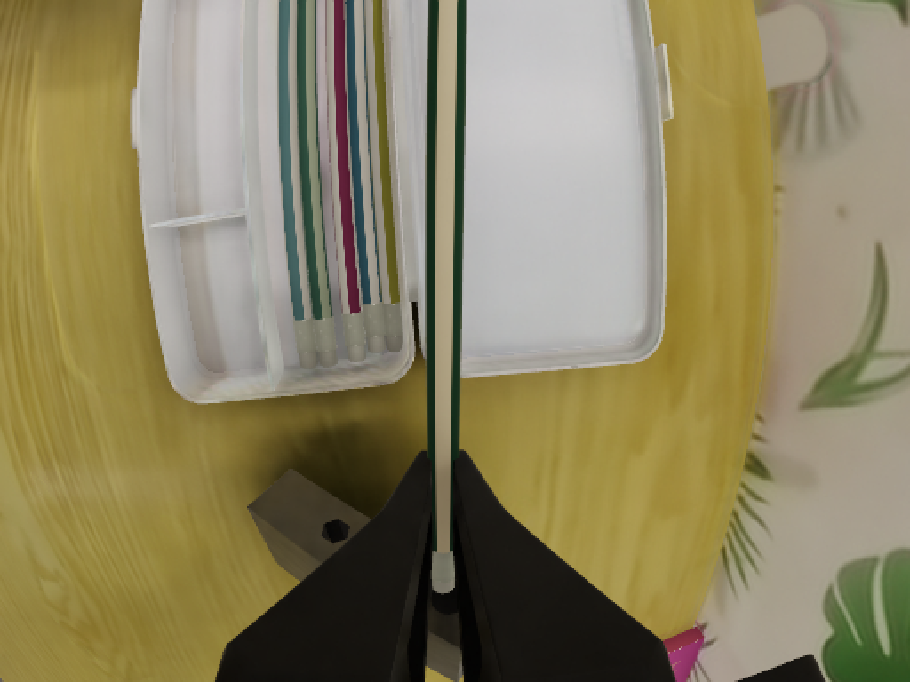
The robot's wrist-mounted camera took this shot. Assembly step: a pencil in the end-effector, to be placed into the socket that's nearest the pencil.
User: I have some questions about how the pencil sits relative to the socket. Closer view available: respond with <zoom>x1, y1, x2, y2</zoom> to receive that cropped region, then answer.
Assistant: <zoom>350, 480, 530, 660</zoom>
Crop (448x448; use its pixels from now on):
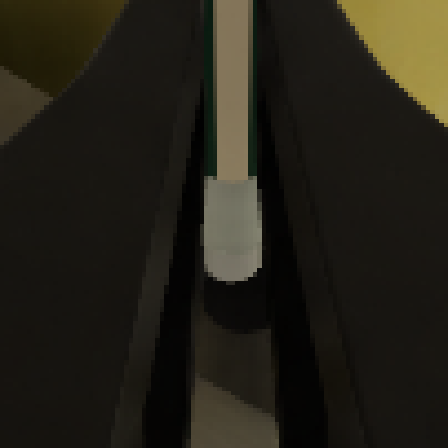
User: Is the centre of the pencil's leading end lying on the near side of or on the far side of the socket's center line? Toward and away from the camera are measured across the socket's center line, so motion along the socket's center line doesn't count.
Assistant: far side
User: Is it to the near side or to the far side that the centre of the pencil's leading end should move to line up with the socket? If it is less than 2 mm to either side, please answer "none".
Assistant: near side
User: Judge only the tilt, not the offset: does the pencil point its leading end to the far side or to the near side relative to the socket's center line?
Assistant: near side
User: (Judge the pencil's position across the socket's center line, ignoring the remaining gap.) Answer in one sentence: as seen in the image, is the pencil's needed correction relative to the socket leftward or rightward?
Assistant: Its needed correction is rightward.
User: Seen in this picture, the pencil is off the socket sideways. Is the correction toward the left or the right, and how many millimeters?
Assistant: Toward the right, 2 mm
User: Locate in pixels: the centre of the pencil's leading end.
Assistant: [232, 264]
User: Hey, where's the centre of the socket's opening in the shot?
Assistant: [245, 295]
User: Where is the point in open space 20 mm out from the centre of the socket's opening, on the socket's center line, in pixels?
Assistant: [246, 219]
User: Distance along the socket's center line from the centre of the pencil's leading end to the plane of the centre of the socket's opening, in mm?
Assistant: 3 mm
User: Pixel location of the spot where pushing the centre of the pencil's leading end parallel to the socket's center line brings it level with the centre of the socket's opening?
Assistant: [232, 275]
